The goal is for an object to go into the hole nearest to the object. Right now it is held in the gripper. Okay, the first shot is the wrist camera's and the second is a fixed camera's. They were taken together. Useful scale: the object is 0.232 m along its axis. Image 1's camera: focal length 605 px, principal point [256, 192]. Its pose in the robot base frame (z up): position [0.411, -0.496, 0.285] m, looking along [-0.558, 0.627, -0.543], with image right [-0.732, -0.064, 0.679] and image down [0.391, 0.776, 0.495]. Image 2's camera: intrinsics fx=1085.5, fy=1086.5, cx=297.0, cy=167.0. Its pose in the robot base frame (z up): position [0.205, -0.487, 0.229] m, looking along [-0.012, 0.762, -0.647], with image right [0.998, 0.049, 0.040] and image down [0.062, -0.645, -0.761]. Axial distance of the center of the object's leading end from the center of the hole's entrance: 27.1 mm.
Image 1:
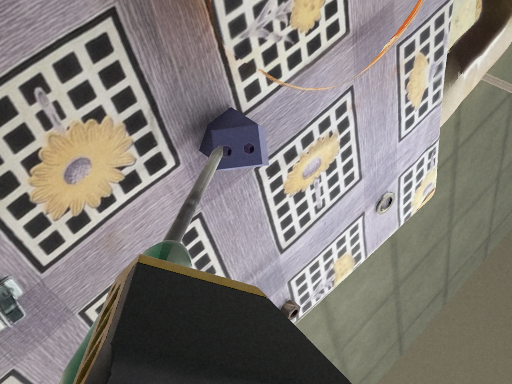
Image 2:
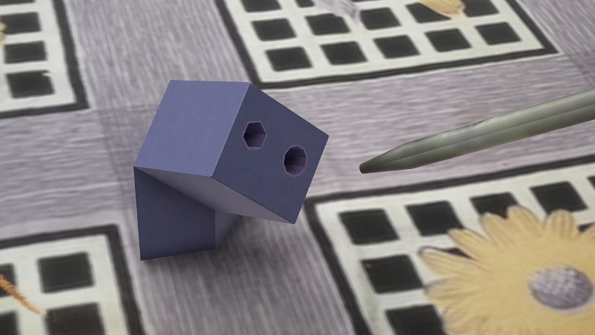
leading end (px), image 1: [220, 147]
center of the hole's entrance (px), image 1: [225, 151]
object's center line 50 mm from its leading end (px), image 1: [208, 171]
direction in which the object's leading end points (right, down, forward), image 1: [0.07, -0.32, 0.95]
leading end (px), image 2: [362, 168]
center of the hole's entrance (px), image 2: [295, 160]
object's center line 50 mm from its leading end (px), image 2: [546, 117]
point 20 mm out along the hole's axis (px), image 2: [349, 166]
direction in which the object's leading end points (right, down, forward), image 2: [-0.71, 0.21, 0.67]
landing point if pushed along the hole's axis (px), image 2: [287, 160]
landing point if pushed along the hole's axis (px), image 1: [229, 149]

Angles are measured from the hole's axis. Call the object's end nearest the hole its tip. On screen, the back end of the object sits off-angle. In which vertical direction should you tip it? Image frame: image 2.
Down

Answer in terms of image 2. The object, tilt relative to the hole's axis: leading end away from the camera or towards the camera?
towards

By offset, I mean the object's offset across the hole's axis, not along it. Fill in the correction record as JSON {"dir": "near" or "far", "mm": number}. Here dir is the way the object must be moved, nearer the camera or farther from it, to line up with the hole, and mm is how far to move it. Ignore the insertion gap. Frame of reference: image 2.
{"dir": "far", "mm": 2.5}

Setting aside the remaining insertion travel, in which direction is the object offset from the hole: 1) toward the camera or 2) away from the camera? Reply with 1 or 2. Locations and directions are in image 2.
1

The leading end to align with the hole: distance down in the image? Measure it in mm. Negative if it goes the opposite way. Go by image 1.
+1.3

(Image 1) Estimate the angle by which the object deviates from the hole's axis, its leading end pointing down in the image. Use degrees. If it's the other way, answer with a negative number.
-17
